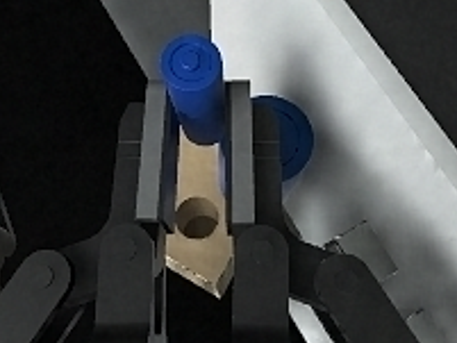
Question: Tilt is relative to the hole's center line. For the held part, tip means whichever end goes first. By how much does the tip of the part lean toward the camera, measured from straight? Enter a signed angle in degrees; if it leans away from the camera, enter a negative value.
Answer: -9°
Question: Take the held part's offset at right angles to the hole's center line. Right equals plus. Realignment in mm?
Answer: -11.3 mm
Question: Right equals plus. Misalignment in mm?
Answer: 11.3 mm
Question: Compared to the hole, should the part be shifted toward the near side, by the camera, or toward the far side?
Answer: Toward the near side, 5.6 mm.
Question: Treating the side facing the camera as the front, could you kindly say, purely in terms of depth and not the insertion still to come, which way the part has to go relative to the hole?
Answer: Toward the front
